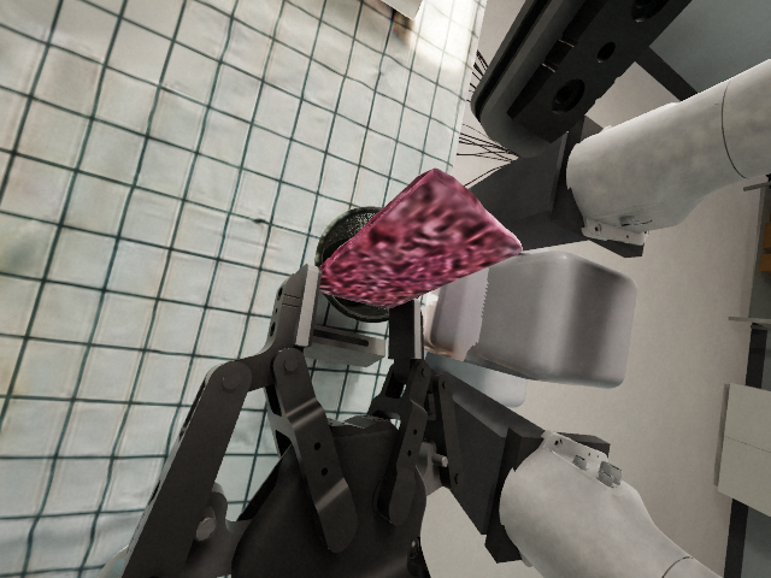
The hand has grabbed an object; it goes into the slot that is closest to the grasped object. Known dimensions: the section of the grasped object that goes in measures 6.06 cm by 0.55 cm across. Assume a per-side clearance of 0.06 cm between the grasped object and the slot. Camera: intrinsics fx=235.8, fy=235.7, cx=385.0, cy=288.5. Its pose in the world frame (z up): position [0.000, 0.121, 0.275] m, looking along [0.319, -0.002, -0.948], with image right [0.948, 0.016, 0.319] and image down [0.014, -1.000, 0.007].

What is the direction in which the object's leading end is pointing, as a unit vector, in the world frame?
[-0.36, -0.35, -0.86]

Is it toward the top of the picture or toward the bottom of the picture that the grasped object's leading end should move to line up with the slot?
Up

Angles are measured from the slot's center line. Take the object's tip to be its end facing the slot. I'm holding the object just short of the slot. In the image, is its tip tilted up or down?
Up

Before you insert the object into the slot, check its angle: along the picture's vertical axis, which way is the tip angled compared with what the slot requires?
Up

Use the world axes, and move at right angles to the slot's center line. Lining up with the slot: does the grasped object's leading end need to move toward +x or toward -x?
+x

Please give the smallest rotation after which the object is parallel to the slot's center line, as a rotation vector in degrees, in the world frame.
[-9, -6, 6]

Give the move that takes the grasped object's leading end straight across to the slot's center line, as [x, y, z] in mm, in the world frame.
[23.8, 2.9, -8.3]

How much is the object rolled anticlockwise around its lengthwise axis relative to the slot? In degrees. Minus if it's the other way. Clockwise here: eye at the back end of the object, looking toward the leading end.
7

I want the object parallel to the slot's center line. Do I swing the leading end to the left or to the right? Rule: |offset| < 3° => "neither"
Right

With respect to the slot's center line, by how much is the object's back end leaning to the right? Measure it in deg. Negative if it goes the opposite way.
10

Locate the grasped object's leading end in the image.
(351,297)

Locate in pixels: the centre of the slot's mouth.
(339,337)

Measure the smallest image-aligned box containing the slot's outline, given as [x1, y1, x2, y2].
[305, 327, 368, 346]

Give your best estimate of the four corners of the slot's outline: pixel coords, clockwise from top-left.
(306,327), (368,340), (368,346), (305,334)

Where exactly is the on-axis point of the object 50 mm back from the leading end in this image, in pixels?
(407,263)

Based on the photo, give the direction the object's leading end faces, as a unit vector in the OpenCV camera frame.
[-0.63, 0.34, 0.70]

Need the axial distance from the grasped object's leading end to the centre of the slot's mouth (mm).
86.4 mm

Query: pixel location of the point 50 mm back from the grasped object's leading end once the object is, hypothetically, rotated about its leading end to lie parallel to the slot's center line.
(392,246)
